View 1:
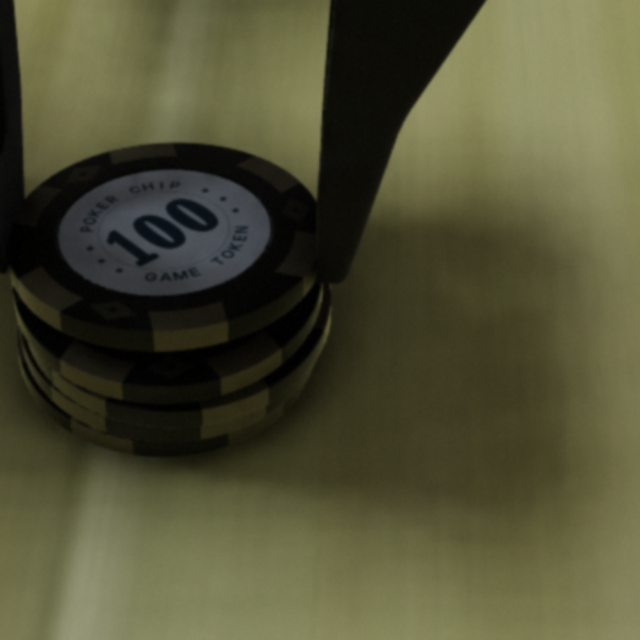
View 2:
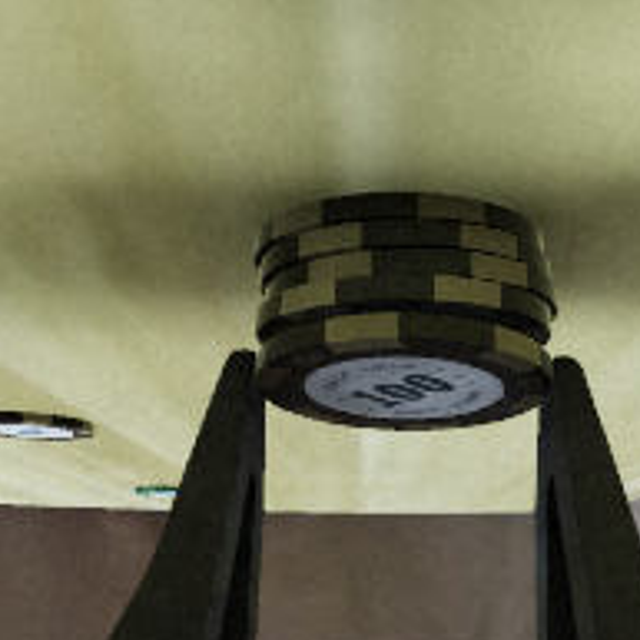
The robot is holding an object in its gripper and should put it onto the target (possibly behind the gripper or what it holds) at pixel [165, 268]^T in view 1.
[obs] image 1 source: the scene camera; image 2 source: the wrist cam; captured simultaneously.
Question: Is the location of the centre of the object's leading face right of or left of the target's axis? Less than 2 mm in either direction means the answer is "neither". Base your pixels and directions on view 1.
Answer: neither

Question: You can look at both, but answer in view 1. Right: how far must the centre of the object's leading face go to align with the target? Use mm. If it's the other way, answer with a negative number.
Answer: 0

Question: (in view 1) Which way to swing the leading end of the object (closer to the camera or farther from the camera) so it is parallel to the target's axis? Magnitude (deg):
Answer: farther, 7 degrees

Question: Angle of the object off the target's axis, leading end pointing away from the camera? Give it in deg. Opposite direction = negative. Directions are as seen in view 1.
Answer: -7

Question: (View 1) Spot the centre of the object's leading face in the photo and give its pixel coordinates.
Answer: (164, 249)

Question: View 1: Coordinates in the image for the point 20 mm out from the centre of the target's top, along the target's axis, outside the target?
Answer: (158, 151)

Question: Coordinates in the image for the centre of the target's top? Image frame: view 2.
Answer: (403, 341)

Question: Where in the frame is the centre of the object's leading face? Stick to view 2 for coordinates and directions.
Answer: (404, 368)

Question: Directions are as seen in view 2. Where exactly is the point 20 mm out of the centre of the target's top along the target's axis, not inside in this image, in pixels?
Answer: (403, 488)

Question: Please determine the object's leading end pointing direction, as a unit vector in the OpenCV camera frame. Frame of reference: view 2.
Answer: [0.03, -0.94, 0.33]

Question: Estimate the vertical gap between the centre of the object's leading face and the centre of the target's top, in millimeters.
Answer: 4 mm

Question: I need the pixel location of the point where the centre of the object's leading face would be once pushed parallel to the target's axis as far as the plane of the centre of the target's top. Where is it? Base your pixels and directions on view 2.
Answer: (404, 341)

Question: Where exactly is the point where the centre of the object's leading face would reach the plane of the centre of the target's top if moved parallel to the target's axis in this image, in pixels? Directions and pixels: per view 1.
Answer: (166, 270)
